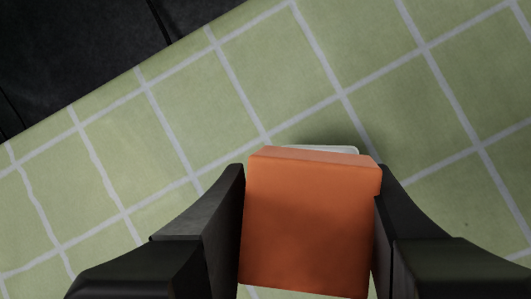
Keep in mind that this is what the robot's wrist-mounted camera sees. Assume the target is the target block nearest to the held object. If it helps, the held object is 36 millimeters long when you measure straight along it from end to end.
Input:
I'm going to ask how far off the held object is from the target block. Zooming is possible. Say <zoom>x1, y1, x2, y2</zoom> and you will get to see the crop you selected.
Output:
<zoom>230, 110, 400, 280</zoom>
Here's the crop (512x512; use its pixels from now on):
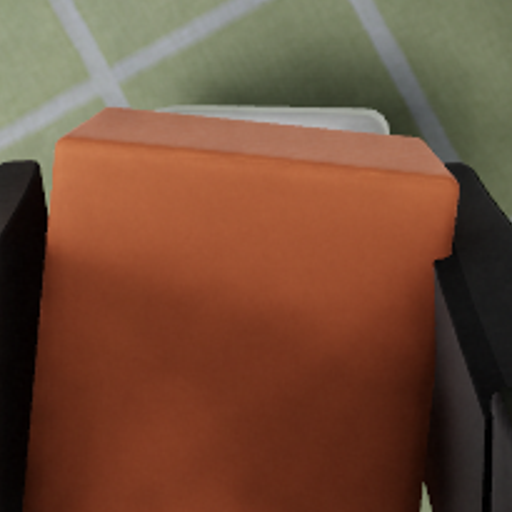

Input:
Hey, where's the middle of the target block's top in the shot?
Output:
[254, 237]

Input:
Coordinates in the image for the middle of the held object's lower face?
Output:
[246, 279]

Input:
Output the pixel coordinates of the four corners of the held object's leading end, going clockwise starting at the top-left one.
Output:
[102, 104], [427, 137], [391, 455], [73, 416]

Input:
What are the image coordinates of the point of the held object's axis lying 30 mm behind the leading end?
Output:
[238, 342]

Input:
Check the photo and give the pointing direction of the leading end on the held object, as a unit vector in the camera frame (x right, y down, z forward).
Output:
[0.11, -0.09, 0.99]

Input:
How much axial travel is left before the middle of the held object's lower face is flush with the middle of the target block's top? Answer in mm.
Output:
Can't tell exactly when looking along the axis: probably 16 to 37 mm. A look from the side would help.

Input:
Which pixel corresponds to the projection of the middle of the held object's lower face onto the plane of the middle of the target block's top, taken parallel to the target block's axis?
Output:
[269, 243]

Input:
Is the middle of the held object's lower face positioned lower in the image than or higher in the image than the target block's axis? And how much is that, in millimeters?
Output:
Lower, 1 mm

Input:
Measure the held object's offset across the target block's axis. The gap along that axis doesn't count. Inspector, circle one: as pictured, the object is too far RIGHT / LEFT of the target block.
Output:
Right

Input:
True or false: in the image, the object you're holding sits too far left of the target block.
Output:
False

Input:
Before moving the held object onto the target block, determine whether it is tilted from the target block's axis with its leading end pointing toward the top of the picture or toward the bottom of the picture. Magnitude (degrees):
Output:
Up, 3°

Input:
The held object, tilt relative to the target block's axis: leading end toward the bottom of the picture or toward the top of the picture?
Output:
Up

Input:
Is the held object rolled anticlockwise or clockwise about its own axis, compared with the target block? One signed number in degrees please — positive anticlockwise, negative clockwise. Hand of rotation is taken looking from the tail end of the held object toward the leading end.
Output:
-5

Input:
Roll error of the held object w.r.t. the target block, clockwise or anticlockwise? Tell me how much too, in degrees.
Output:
Clockwise, 5°

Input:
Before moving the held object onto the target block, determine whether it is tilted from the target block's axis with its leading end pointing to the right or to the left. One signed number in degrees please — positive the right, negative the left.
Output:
-4

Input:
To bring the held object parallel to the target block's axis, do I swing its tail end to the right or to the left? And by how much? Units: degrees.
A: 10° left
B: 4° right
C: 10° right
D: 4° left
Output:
D

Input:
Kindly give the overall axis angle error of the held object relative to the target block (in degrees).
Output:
5°
